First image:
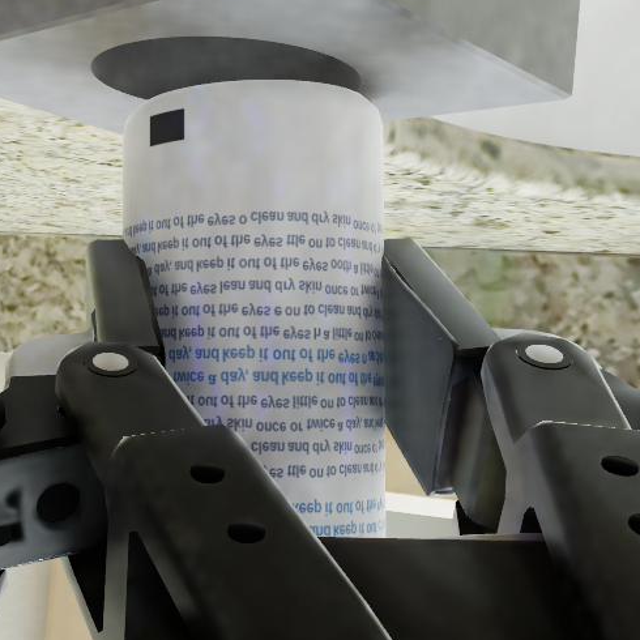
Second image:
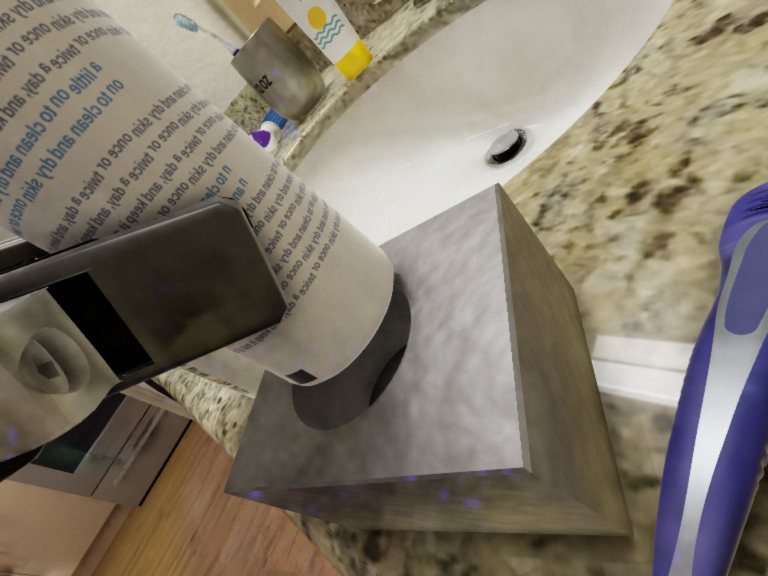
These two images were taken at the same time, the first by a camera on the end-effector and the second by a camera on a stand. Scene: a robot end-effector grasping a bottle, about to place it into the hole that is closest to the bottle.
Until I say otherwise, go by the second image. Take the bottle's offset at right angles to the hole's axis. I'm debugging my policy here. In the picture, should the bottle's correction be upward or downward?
Downward
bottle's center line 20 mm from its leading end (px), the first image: [250, 242]
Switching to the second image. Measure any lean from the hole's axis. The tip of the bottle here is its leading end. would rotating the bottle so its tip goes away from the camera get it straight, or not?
yes
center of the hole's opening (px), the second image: [346, 348]
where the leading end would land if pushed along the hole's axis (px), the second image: [351, 324]
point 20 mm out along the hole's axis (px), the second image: [279, 305]
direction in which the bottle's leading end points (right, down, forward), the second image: [0.69, 0.55, 0.47]
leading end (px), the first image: [250, 107]
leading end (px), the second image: [344, 319]
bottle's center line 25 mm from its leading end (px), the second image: [257, 259]
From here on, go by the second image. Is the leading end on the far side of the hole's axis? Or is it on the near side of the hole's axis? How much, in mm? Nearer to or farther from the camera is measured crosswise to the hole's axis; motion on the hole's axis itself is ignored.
3.9 mm to the far side
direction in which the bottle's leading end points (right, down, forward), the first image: [0.01, -1.00, 0.04]
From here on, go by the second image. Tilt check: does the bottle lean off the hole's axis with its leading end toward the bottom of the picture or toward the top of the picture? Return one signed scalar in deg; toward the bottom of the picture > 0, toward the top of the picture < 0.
0
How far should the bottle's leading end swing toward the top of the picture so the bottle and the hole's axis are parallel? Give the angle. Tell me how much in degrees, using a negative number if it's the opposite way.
0
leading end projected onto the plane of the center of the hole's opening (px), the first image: [252, 89]
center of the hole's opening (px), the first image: [223, 78]
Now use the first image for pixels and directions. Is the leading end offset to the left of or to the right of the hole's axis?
right
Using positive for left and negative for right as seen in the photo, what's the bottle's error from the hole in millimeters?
-4.2 mm
